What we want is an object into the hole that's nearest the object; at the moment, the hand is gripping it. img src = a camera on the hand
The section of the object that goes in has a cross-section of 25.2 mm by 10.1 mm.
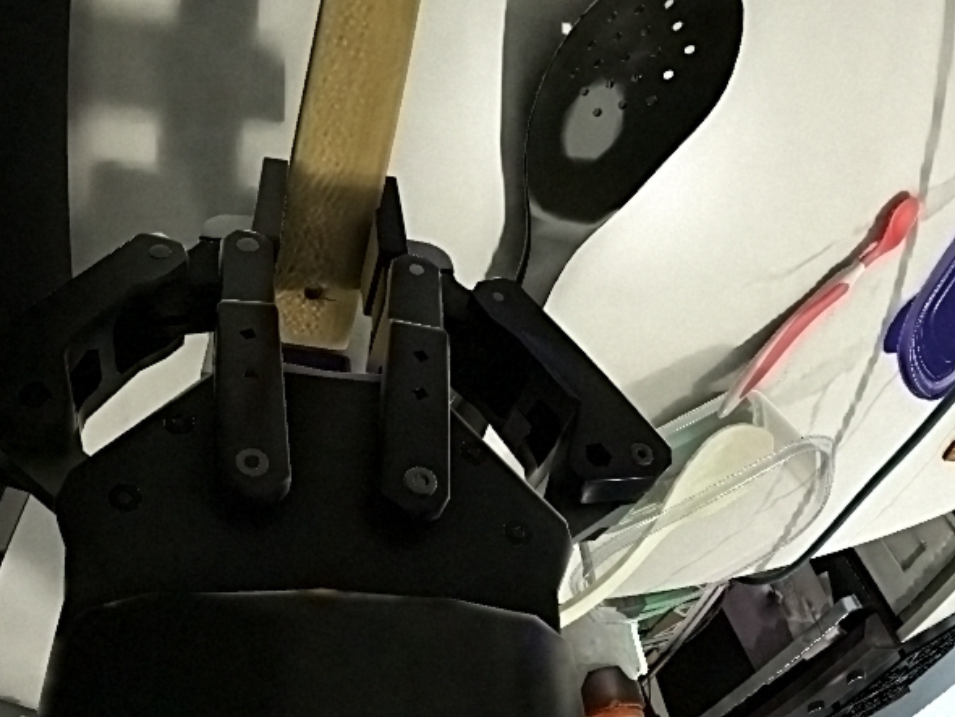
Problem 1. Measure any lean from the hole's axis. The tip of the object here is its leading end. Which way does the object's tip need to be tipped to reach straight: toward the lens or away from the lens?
Away from the lens, by 3.1°.
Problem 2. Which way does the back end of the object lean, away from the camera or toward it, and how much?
Away from the camera, 3.1 degrees.
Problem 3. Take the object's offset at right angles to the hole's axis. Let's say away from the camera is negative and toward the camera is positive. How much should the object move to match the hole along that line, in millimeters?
+8.7 mm
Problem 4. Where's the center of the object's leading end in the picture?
[304, 338]
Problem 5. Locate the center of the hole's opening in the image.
[299, 363]
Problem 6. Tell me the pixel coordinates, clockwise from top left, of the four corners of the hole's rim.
[254, 343], [345, 356], [346, 382], [250, 369]
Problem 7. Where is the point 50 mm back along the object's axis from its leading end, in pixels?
[336, 179]
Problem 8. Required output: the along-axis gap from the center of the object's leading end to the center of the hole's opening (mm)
2.6 mm
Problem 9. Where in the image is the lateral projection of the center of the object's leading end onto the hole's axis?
[301, 356]
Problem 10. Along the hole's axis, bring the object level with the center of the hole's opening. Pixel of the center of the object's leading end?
[302, 345]
